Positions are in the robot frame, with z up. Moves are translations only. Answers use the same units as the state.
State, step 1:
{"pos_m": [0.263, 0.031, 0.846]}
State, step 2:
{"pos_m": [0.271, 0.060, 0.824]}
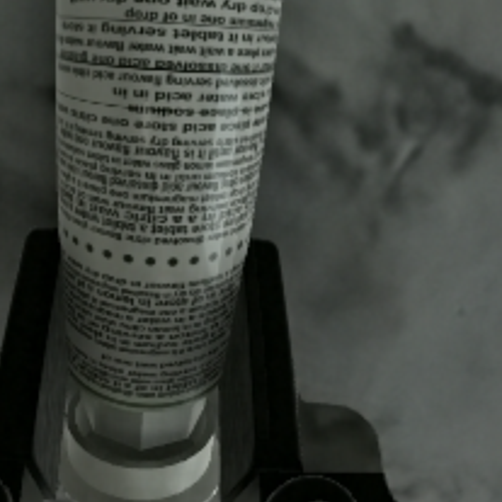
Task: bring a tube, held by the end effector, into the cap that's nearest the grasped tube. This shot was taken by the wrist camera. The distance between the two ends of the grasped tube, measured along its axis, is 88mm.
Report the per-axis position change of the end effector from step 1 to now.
[0.008, 0.029, -0.022]
